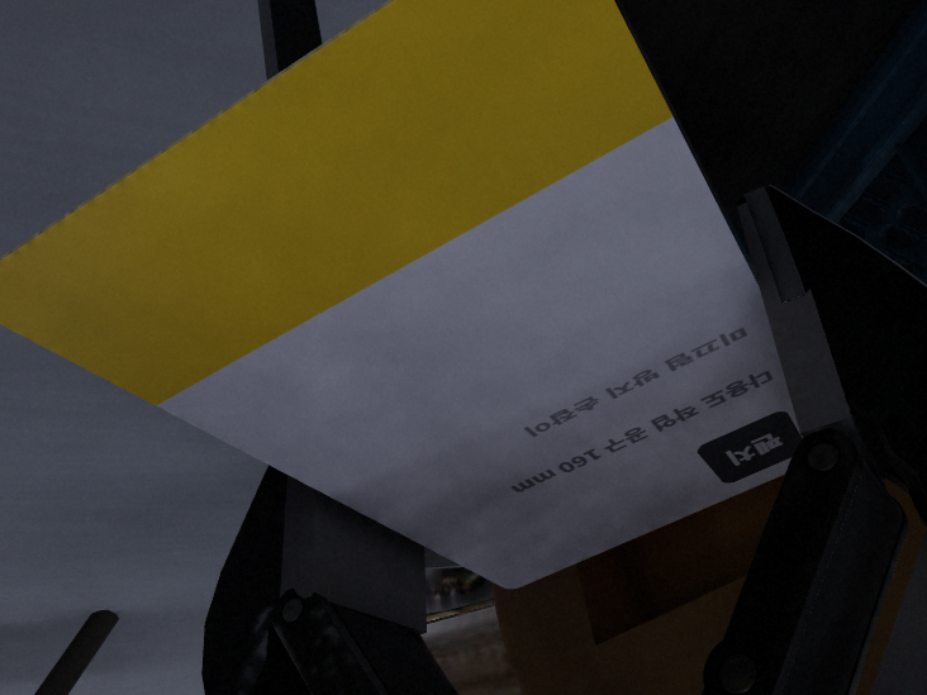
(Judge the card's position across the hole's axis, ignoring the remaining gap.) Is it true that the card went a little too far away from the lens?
Yes

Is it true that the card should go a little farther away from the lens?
No

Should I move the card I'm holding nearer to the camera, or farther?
I should move it nearer.

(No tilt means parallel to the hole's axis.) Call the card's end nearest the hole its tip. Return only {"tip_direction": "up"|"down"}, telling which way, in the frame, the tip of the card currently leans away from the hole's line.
{"tip_direction": "down"}

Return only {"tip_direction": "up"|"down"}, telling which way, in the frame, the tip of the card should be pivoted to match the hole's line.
{"tip_direction": "up"}

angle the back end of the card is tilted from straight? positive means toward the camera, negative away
+2°

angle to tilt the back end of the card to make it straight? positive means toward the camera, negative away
-2°

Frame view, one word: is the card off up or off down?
up

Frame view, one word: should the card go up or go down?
down

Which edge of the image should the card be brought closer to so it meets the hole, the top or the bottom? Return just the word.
bottom
